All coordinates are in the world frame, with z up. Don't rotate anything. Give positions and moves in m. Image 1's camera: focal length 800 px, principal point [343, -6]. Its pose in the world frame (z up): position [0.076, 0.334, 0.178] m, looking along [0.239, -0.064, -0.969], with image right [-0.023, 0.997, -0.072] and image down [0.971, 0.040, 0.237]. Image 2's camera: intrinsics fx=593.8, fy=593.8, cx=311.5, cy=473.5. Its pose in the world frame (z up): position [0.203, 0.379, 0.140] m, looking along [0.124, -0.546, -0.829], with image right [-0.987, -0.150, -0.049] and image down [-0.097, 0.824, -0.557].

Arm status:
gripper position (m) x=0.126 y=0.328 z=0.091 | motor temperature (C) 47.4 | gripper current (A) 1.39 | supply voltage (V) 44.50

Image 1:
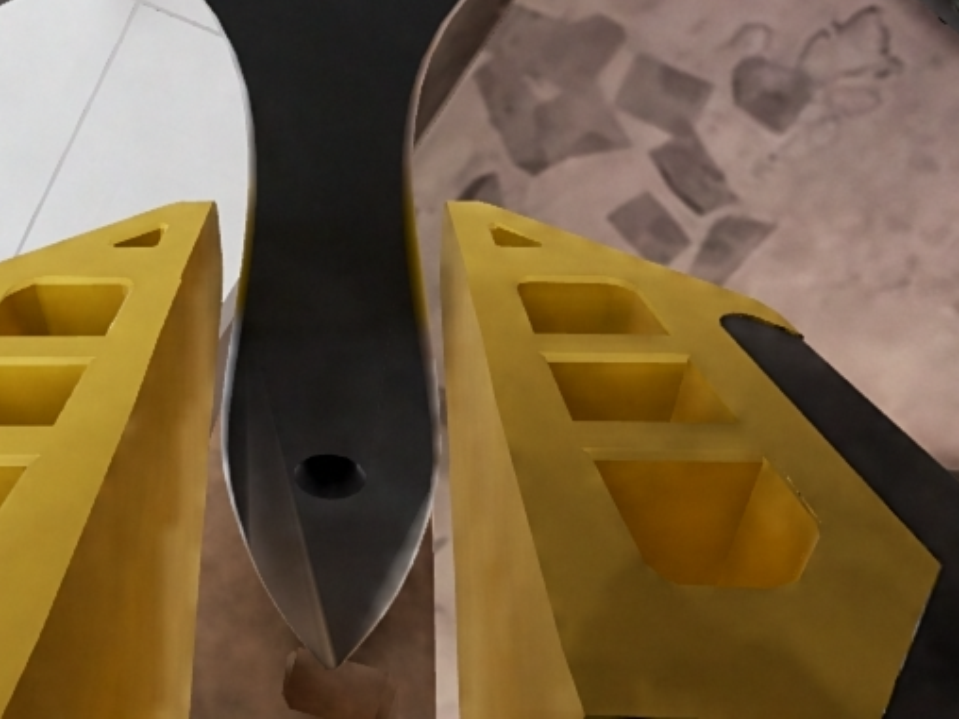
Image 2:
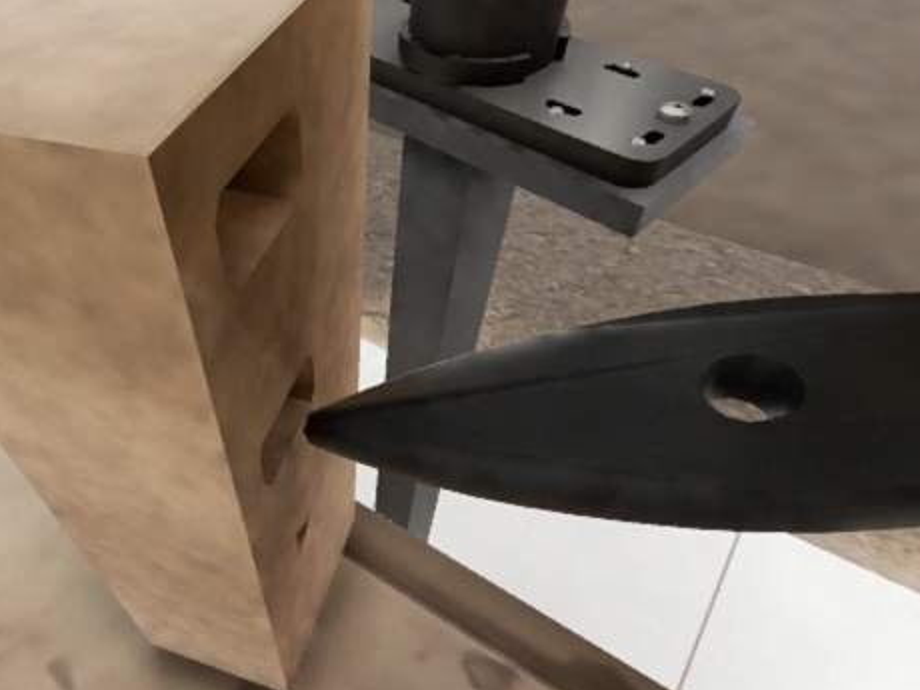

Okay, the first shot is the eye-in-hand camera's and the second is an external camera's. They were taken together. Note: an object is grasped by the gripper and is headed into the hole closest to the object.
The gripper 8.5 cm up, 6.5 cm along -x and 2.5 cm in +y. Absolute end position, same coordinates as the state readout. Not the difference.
x=0.061 y=0.353 z=0.176
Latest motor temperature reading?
47.4 C
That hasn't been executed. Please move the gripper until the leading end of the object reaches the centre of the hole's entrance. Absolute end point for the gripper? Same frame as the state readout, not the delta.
x=0.128 y=0.330 z=0.095
